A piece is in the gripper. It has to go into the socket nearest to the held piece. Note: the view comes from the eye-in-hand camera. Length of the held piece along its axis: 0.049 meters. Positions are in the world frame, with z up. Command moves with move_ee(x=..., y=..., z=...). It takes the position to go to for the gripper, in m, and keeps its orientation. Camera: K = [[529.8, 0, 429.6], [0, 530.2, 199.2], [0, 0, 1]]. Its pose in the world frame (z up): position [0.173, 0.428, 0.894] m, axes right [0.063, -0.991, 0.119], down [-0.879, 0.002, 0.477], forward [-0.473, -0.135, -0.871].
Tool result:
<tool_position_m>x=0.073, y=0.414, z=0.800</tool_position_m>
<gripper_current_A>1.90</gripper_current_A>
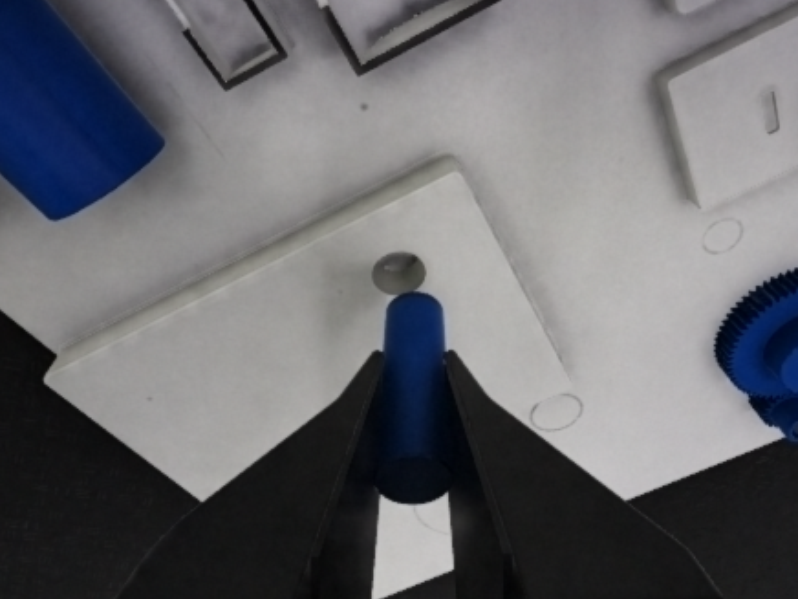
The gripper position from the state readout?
x=0.073, y=0.414, z=0.800

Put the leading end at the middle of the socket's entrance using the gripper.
move_ee(x=0.071, y=0.417, z=0.779)

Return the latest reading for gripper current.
1.90 A

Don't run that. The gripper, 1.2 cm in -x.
move_ee(x=0.061, y=0.414, z=0.800)
